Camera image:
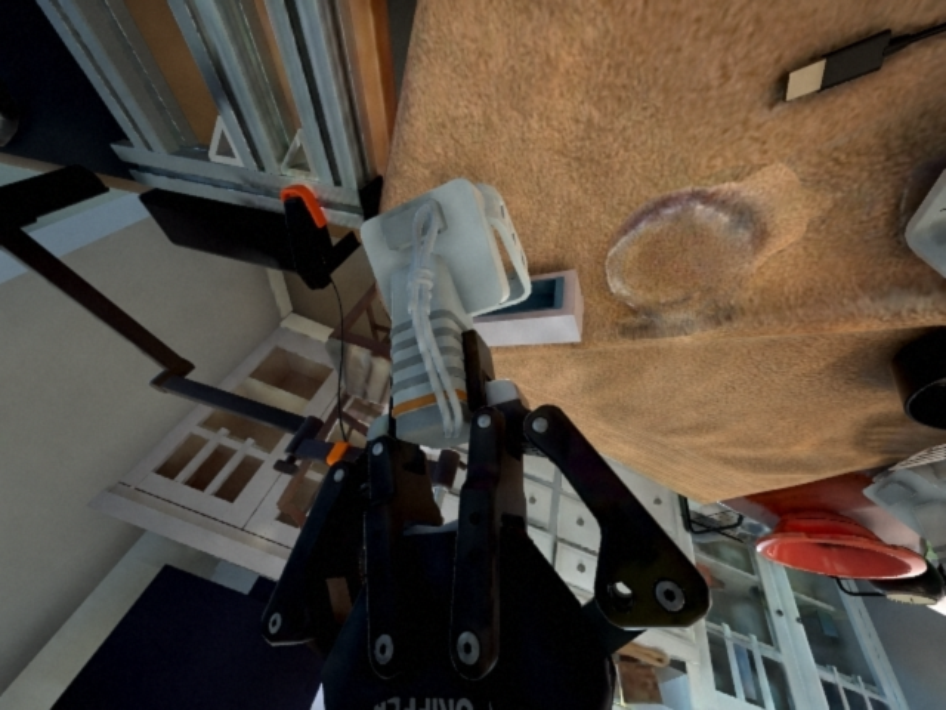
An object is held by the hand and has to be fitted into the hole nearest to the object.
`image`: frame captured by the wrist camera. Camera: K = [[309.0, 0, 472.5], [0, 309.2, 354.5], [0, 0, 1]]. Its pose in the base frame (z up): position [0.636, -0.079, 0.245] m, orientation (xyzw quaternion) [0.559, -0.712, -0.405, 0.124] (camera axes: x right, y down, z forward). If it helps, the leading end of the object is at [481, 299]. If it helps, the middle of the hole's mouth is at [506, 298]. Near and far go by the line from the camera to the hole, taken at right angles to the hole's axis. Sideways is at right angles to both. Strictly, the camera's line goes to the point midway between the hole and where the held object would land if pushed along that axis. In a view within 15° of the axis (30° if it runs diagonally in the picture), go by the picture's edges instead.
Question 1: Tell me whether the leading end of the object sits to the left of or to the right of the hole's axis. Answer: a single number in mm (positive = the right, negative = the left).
-16.4
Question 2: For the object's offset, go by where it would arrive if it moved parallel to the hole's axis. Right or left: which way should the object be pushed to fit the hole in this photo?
It should be pushed to the right.
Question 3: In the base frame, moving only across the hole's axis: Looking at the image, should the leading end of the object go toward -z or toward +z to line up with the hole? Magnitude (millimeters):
18.7 mm -z
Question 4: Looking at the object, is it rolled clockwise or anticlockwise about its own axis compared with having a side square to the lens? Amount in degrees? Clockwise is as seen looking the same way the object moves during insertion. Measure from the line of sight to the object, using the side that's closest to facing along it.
23 deg clockwise
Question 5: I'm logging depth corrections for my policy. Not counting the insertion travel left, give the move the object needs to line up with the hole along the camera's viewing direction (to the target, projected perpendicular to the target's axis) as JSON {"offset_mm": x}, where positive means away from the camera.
{"offset_mm": 12.8}
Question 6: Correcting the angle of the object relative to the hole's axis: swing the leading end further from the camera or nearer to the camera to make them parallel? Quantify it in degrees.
5 deg nearer
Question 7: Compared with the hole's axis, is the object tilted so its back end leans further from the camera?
no
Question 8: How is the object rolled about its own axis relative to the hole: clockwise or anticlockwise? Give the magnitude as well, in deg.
13 deg anticlockwise
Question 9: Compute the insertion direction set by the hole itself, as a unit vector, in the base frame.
[-0.96, 0.00, -0.28]
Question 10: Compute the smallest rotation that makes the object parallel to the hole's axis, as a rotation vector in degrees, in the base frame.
[0, 5, 1]
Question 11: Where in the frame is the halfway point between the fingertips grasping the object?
[441, 351]
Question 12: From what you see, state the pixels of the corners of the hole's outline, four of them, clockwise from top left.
[467, 291], [556, 279], [553, 307], [461, 316]
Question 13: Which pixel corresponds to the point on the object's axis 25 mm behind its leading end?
[467, 278]
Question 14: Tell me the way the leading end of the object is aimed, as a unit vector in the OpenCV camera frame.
[0.40, 0.39, 0.83]
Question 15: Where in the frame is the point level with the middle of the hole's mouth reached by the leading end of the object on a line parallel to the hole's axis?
[494, 319]
